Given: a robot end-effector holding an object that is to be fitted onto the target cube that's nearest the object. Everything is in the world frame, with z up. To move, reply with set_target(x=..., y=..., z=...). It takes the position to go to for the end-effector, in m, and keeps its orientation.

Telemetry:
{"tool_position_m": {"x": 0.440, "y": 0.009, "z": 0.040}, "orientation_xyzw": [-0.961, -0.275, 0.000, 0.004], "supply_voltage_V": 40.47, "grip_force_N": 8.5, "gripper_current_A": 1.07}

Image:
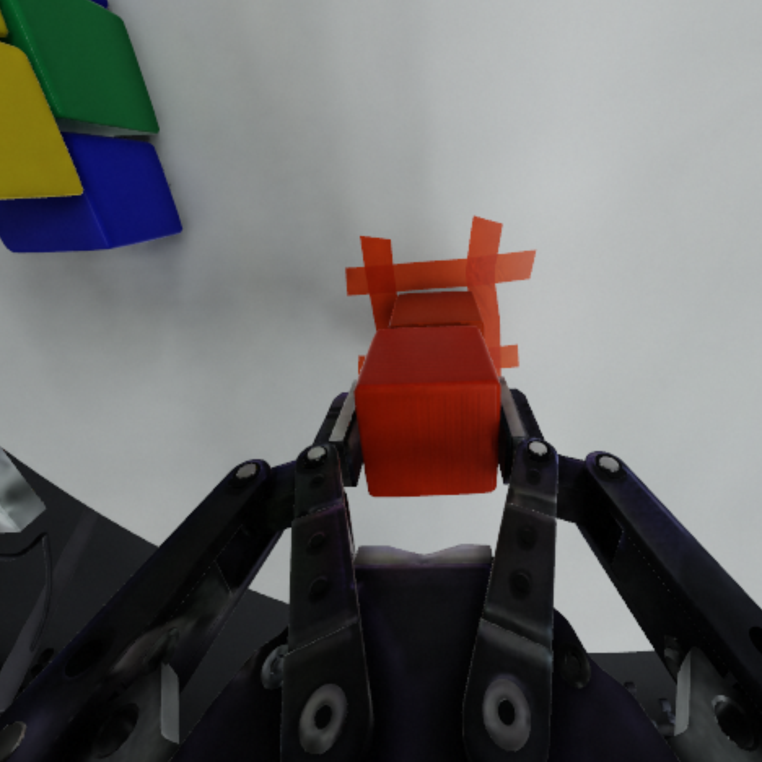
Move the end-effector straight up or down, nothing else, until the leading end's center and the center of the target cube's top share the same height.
set_target(x=0.440, y=0.009, z=0.030)
